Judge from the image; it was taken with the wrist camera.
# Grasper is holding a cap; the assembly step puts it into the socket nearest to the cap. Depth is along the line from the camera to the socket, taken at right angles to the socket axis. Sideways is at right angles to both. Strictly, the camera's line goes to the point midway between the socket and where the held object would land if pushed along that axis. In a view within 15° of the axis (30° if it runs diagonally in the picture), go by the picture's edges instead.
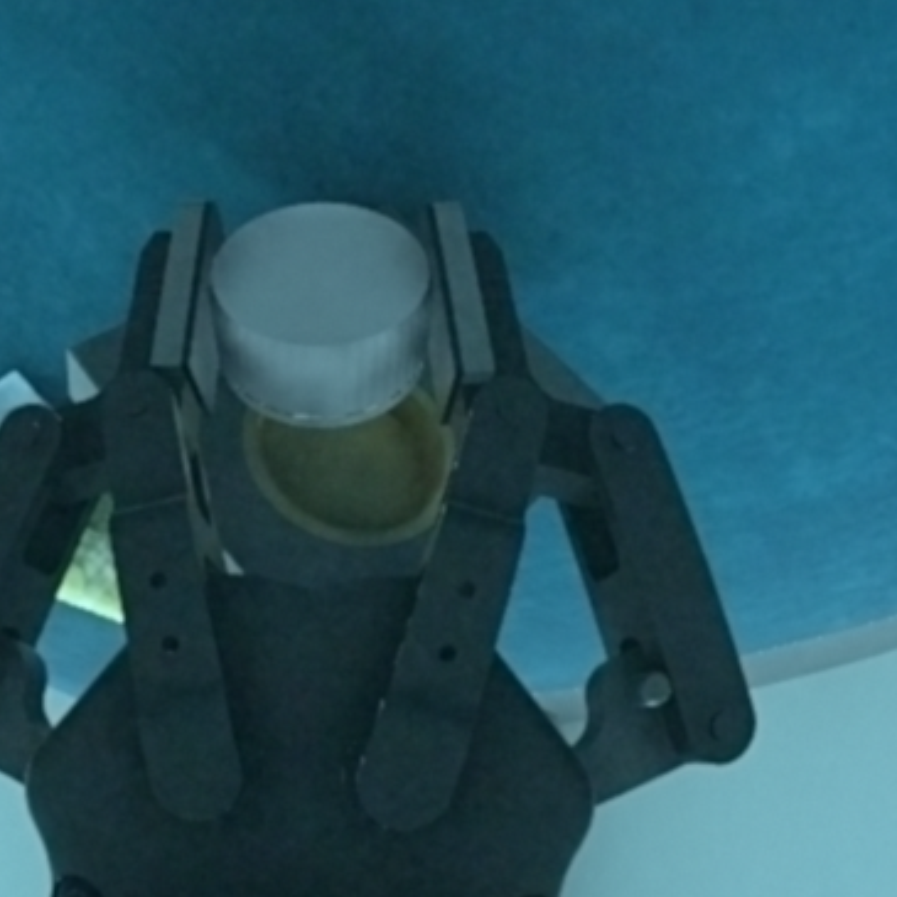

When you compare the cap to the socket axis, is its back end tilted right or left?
Left
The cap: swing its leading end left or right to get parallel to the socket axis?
Left
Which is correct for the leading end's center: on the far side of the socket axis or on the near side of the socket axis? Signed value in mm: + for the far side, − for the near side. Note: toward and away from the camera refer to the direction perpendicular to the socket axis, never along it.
-6.0
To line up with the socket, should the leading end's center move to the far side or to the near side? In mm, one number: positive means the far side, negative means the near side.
6.0
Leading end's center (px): (322, 346)
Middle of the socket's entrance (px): (354, 442)
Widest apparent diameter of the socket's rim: 195 px
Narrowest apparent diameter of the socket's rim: 158 px
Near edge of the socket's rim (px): (322, 522)
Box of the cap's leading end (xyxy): [220, 278, 425, 428]
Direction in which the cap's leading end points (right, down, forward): [0.04, 0.66, 0.75]
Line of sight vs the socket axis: 36.0°
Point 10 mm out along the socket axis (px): (365, 420)
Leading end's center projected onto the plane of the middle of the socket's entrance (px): (289, 436)
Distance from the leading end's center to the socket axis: 16.0 mm
